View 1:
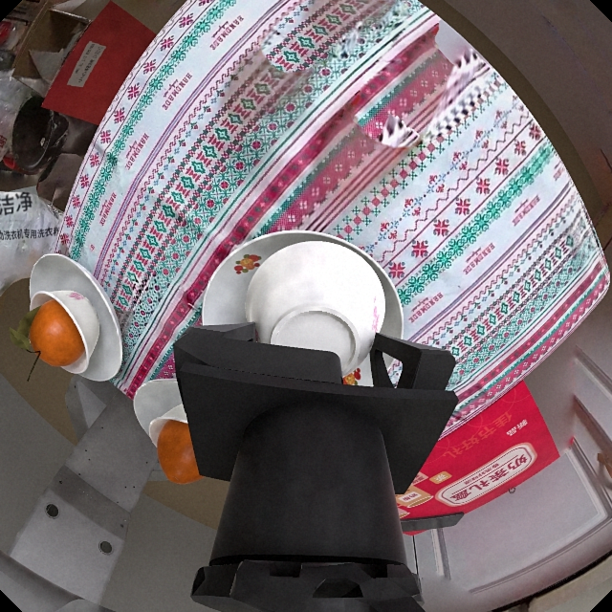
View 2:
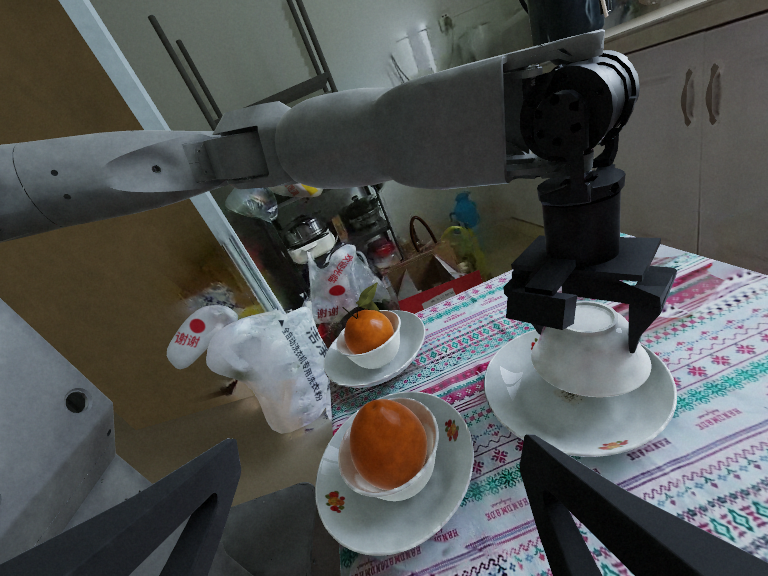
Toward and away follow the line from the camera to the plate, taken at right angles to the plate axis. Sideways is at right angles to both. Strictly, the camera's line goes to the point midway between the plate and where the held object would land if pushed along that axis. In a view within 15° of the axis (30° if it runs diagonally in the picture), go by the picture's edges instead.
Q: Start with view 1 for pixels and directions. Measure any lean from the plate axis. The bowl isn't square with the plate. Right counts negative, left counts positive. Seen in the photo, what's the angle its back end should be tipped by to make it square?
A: 3°
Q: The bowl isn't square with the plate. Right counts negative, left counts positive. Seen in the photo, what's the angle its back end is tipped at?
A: -3°
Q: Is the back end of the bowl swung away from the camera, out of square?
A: No
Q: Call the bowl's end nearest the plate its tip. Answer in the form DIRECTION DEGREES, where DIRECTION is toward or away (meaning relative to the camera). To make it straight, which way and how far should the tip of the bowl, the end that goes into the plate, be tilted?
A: toward 4
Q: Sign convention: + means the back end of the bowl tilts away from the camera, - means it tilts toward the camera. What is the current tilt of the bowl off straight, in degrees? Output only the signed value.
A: -4
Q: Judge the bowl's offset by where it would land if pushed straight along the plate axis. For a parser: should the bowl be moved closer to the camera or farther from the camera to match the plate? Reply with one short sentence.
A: It should be moved farther from the camera.
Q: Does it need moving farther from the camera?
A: Yes.
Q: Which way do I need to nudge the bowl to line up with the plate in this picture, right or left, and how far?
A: Left, 9.4 mm
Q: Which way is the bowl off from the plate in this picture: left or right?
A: right
